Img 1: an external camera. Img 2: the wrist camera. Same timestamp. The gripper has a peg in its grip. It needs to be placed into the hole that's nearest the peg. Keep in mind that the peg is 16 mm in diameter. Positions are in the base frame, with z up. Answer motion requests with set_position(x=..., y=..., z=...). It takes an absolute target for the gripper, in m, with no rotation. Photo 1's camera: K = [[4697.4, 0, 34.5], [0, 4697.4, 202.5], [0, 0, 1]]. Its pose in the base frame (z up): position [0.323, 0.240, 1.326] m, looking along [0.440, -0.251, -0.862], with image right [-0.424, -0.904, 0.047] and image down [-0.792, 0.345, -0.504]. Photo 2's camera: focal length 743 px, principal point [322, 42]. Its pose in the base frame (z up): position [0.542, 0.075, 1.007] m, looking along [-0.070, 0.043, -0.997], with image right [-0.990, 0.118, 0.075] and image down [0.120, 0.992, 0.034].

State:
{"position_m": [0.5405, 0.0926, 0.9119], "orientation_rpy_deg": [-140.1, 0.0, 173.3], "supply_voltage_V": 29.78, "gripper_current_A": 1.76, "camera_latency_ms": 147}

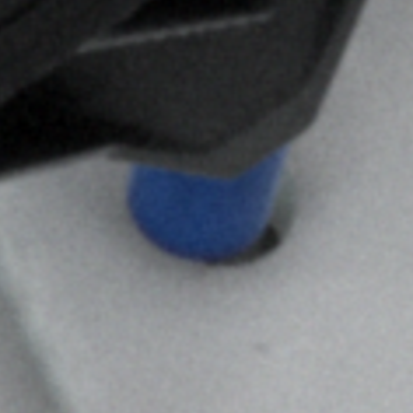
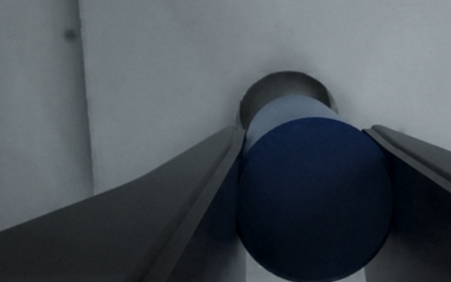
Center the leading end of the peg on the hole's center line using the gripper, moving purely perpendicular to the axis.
set_position(x=0.5412, y=0.0893, z=0.9119)

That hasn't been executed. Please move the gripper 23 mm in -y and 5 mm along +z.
set_position(x=0.5405, y=0.0696, z=0.9169)
